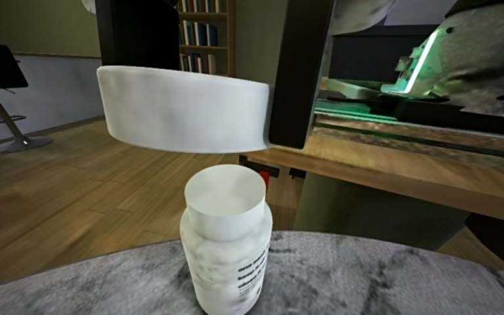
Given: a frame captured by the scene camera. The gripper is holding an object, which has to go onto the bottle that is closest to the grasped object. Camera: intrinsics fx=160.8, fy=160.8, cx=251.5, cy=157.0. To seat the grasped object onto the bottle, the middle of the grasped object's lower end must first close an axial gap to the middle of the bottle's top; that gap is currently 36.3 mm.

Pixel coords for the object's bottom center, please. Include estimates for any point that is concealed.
[209, 128]
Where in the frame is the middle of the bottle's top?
[226, 184]
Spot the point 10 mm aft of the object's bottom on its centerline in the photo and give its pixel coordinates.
[209, 94]
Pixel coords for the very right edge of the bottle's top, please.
[264, 181]
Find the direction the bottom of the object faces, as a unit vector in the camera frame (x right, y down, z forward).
[-0.10, 0.93, 0.35]
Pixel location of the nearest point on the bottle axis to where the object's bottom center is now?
[224, 114]
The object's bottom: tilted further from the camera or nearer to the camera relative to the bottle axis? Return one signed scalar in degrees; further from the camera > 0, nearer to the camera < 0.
-8.0
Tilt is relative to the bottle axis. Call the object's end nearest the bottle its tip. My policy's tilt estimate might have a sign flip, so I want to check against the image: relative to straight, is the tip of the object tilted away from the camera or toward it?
The tip is tilted toward the camera.
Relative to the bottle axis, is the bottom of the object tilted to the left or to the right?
Left
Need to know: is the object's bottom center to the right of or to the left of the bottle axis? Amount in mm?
Left, 5 mm
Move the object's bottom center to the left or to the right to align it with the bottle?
Right
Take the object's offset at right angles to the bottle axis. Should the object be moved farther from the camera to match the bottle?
Yes
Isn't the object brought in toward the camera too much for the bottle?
Yes
